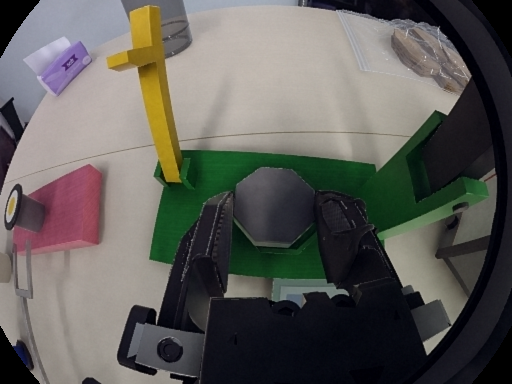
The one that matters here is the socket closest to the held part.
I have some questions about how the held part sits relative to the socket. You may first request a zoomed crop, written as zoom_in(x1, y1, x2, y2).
zoom_in(200, 130, 370, 300)
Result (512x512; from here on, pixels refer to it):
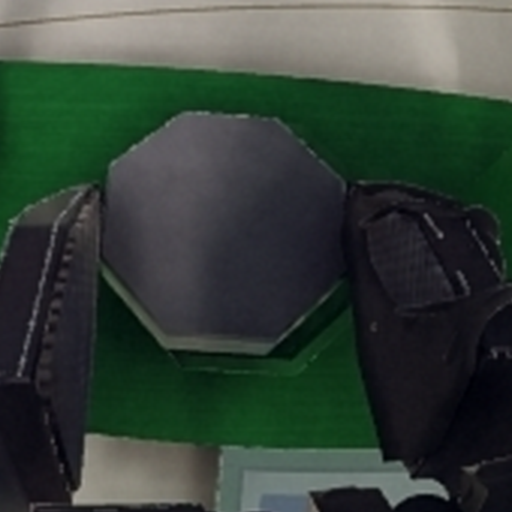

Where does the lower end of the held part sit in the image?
[221, 240]

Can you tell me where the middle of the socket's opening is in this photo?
[247, 238]

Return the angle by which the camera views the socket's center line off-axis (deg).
17°

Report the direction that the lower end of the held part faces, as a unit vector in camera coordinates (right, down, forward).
[-0.01, 0.45, 0.90]

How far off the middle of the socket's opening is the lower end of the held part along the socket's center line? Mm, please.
4.7 mm

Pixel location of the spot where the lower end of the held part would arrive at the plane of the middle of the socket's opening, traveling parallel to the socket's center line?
[219, 247]

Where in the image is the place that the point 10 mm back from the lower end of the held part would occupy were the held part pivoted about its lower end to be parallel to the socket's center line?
[224, 225]

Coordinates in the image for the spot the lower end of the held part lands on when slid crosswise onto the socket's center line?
[249, 231]

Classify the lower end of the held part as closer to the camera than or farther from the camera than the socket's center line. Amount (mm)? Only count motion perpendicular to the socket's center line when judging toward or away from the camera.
Closer, 3.4 mm

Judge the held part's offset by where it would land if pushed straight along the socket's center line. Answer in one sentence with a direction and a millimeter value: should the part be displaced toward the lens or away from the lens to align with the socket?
It should be displaced 3.4 mm away from the lens.

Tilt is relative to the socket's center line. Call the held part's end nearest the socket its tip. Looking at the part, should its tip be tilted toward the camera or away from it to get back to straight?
away
